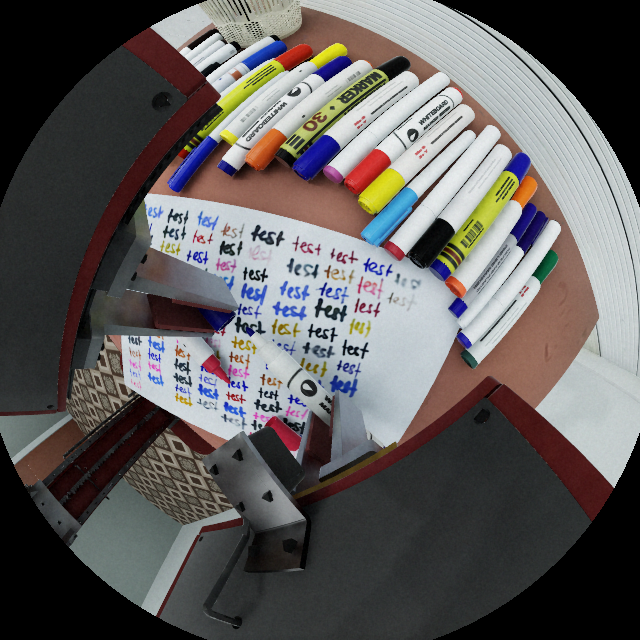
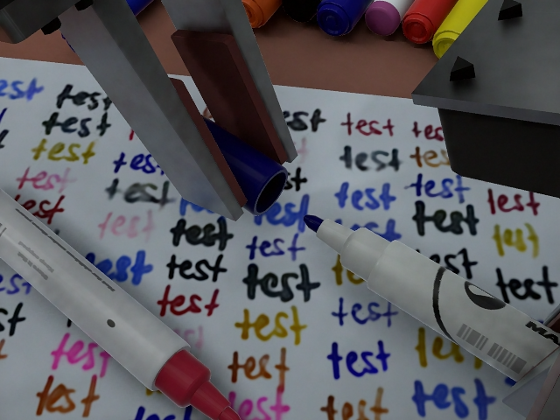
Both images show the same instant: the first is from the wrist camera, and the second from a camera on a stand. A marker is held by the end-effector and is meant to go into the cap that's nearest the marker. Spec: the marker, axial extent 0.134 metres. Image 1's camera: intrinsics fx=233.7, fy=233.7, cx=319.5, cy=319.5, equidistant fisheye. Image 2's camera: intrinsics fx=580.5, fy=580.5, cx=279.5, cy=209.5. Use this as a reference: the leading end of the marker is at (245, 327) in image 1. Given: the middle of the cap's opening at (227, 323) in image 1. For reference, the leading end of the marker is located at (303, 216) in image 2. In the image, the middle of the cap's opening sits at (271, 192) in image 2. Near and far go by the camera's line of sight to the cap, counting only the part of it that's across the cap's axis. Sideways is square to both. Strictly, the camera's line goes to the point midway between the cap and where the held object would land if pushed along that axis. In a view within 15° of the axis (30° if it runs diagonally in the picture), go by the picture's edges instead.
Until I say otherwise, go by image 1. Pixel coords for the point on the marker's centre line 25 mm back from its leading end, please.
(273, 355)

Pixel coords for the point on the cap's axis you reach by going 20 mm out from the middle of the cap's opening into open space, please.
(249, 347)

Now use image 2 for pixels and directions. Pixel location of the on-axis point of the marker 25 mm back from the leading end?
(375, 259)

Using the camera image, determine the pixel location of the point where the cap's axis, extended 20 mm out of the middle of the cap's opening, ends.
(327, 231)

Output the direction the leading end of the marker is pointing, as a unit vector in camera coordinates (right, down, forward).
[-0.80, -0.49, 0.35]

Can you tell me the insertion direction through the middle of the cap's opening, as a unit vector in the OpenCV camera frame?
[-0.78, -0.54, 0.31]

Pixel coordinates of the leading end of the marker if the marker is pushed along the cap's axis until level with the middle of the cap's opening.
(279, 199)

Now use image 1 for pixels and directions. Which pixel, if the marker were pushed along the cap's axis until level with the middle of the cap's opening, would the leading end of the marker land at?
(236, 316)

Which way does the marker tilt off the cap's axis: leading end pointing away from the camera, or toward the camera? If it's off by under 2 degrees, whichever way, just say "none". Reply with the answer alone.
Away

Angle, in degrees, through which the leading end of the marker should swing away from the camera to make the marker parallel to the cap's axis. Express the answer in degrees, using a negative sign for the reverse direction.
-4

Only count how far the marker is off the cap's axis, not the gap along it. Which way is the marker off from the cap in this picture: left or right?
right

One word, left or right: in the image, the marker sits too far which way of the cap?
right

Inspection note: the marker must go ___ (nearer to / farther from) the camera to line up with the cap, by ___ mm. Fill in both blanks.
Nearer to, 5.9 mm

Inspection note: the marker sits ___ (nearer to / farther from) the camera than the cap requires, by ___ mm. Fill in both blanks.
Farther from, 5.9 mm

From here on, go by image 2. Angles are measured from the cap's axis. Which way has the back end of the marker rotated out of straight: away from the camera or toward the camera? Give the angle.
Toward the camera, 2°

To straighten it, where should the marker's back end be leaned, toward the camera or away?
It should be leaned away from the camera.
